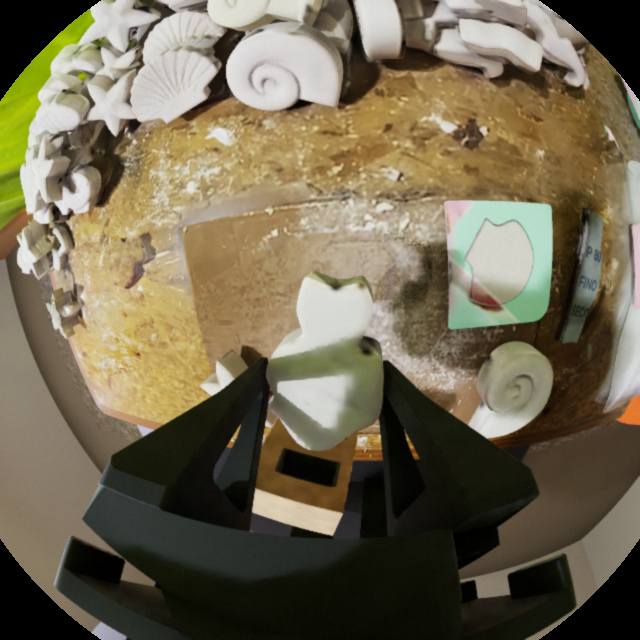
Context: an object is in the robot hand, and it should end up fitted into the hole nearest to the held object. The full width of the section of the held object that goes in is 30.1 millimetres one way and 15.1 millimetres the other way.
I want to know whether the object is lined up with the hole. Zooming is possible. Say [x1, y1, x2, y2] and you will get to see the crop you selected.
[140, 220, 440, 520]
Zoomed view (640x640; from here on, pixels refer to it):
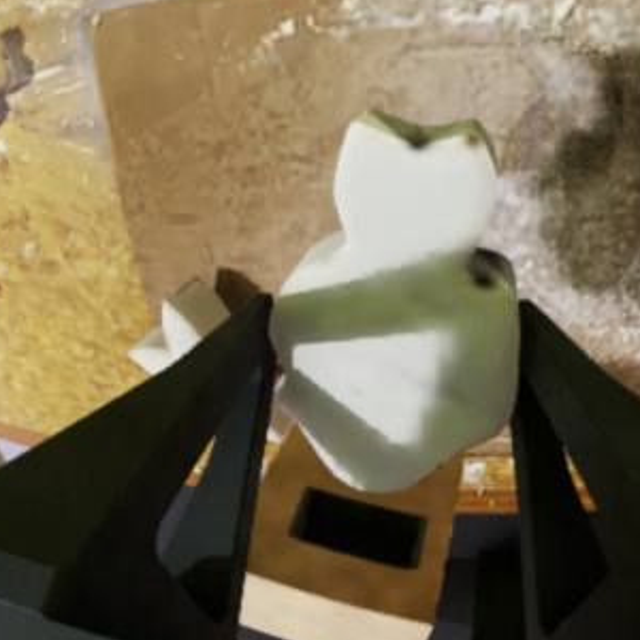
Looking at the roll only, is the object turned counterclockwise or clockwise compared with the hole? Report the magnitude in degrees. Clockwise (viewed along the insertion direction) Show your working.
Across its leading end, its midline runs from (347, 464) to (389, 475)
Matched to the hole, that would run from (347, 464) to (389, 475)
So it's rolled about 0°
So: 0°
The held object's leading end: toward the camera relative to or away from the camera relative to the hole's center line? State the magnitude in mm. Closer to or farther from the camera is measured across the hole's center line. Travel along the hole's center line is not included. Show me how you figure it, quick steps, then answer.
Leading end at (368, 470), hole at (358, 528)
Gap along the axis ≈ 26.1 mm
Pushed straight in, it lands at (357, 532)
Its miss has a component of 4.7 px toward the camera
Scale that way ≈ 2.93 px/mm
Offset = 4.7 / 2.93 = 1.6 mm
So: Toward, 1.6 mm
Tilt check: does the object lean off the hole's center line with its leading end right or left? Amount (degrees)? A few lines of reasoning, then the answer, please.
Leading end at (368, 470)
50 mm back along its center line: (402, 288)
If it were straight, that would be at (398, 287)
The difference has a component of 3.3 px right
At about 5.45 px/mm, that's 3.3 / 5.45 = 0.6 mm
Its tail end leans asin(0.6 / 50) = 1° that way, so its leading end points left
So: Left, 1°
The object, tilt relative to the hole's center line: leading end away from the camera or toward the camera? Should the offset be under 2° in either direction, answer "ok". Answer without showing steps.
ok
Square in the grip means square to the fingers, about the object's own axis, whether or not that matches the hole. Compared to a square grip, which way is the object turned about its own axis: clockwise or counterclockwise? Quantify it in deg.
Clockwise, 11°
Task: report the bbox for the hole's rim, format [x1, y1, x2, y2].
[288, 488, 424, 569]
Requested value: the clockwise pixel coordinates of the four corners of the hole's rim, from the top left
(310, 488), (424, 518), (412, 569), (288, 535)
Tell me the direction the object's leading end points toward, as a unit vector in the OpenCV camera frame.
[-0.14, 0.91, 0.38]
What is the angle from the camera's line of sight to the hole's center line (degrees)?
36°
